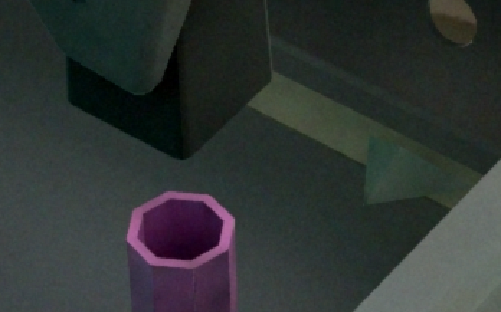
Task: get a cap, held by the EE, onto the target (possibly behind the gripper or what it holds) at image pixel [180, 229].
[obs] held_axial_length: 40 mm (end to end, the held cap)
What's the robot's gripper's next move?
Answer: Shift the cap 2 mm away from the camera. Then push it straight on.
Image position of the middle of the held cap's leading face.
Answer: (170, 87)
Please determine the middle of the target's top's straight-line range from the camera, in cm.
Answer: 30.6 cm
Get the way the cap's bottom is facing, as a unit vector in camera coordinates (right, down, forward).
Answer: [0.02, 0.71, 0.70]
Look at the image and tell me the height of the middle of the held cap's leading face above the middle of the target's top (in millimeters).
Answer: 28 mm
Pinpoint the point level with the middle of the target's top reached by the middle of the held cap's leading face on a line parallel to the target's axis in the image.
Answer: (179, 237)
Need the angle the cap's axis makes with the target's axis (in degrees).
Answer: 1°
